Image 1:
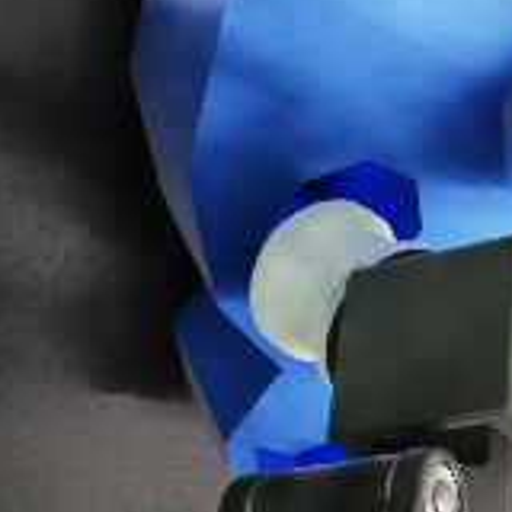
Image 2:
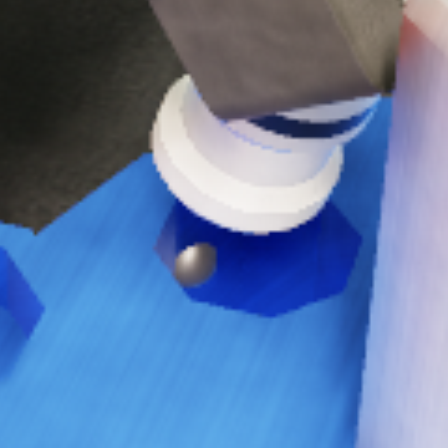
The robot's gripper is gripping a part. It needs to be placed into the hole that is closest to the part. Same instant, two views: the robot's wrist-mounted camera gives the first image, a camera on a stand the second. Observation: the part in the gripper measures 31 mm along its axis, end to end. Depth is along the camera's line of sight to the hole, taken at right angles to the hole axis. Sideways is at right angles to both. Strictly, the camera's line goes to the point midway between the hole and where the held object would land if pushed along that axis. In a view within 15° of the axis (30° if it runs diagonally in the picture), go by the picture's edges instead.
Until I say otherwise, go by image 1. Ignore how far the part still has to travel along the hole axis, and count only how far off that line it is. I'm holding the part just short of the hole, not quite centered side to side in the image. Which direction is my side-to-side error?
Leftward.
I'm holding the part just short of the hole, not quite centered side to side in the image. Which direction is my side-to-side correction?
Rightward.
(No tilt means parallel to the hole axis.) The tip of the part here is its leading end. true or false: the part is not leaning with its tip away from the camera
false
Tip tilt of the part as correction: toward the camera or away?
As correction, the tip should be tilted 4° toward the camera.
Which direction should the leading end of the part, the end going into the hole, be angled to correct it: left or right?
right
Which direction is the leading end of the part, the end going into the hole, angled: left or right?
left
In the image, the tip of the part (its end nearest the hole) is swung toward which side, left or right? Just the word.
left
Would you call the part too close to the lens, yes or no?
Yes
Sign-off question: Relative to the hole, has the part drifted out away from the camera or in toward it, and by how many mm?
In toward the camera, 2.5 mm
